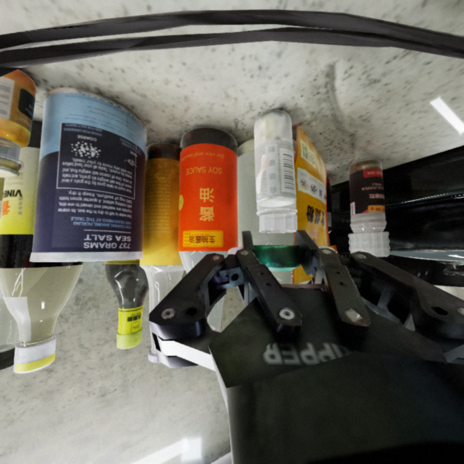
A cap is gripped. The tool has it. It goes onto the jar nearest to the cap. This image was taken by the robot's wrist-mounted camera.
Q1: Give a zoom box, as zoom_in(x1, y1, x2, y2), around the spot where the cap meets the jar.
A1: zoom_in(230, 200, 330, 300)
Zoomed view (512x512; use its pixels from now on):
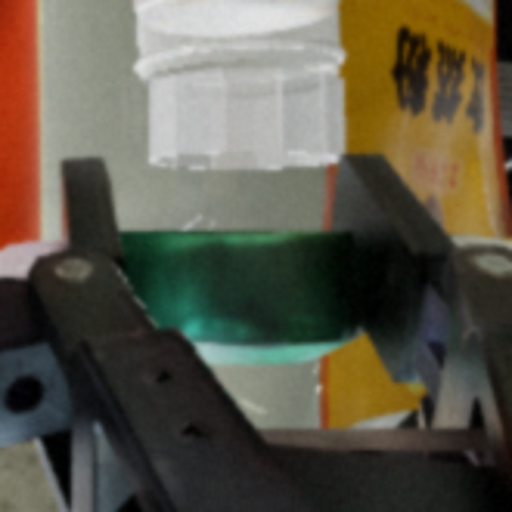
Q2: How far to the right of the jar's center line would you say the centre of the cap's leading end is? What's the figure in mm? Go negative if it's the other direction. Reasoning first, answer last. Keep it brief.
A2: Leading end at (223, 231), jar at (243, 161)
Gap along the axis ≈ 13.7 mm
Pushed straight on, it lands at (222, 149)
Its miss has a component of 20.8 px left
Scale that way ≈ 5.83 px/mm
Offset = 20.8 / 5.83 = 3.6 mm
Answer: -3.6
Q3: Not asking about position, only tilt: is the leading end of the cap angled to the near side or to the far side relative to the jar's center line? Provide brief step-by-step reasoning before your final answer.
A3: If it were straight, the cap would be seen about 89° from end-on
It's seen about 91° from end-on
Its rear end leans 91 - 89 = 2° to the far side, so its leading end points to the near side
Answer: Near side
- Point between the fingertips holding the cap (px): (215, 201)
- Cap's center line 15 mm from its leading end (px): (225, 323)
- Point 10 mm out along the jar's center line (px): (244, 215)
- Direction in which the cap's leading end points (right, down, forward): [-0.01, -1.00, 0.06]
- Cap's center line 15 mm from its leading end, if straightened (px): (225, 323)
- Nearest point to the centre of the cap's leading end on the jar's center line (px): (244, 234)
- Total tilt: 2°
